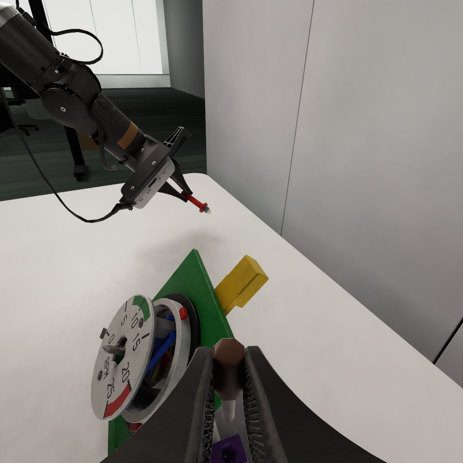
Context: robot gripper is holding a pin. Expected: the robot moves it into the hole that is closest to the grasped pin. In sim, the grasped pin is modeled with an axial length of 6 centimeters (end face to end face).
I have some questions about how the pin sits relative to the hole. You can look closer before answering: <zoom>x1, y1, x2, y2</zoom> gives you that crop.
<zoom>190, 353, 300, 463</zoom>
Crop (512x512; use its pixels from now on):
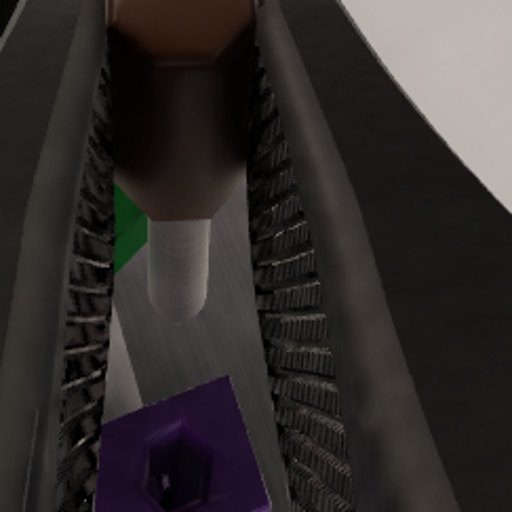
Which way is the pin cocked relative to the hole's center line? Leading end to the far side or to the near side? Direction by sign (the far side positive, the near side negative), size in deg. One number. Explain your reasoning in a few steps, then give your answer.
If it were straight, the pin would be seen about 24° from end-on
It's seen about 21° from end-on
Its top leans 24 - 21 = 3° to the near side, so its leading end points to the far side
Answer: 3
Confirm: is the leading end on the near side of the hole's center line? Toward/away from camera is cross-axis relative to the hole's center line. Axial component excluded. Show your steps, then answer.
Leading end at [177, 314], hole at [172, 468]
Gap along the axis ≈ 29.5 mm
Pushed straight in, it lands at [175, 439]
Its miss has a component of 29.3 px to the far side
Scale that way ≈ 10.27 px/mm
Offset = 29.3 / 10.27 = 2.9 mm
Answer: No
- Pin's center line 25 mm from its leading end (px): [178, 201]
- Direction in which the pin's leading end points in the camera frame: [-0.01, 0.82, 0.58]
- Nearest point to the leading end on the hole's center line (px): [175, 344]
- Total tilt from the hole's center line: 4 deg
